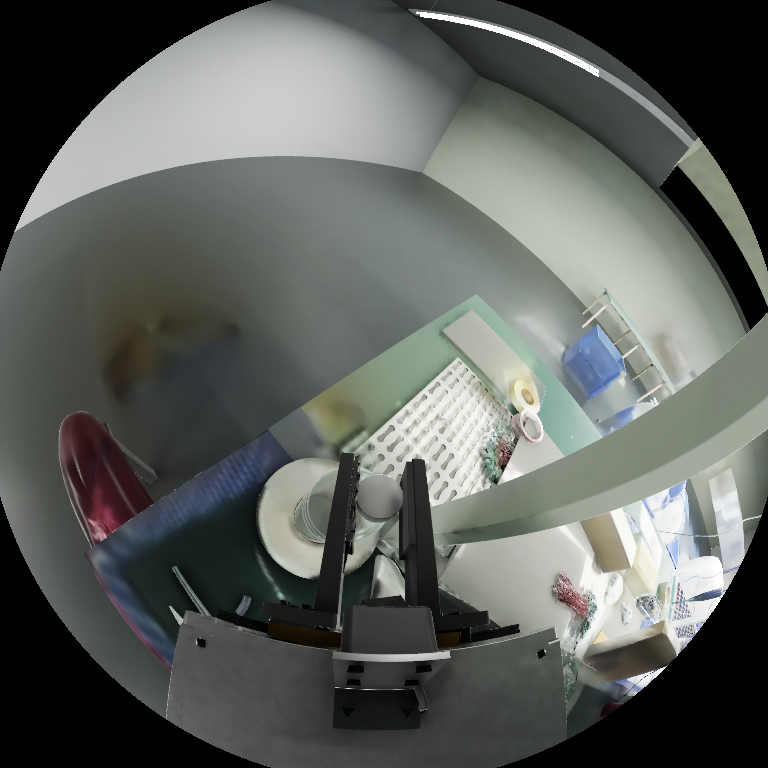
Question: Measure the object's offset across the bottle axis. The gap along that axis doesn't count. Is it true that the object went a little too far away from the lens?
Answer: No
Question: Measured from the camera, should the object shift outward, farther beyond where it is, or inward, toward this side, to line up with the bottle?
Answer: Outward
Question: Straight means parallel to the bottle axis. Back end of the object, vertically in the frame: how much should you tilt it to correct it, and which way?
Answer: 10°, down
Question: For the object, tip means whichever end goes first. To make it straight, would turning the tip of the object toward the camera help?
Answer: Yes
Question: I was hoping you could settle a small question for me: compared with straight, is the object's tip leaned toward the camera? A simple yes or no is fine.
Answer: No
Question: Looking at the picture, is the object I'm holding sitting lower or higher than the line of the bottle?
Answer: lower
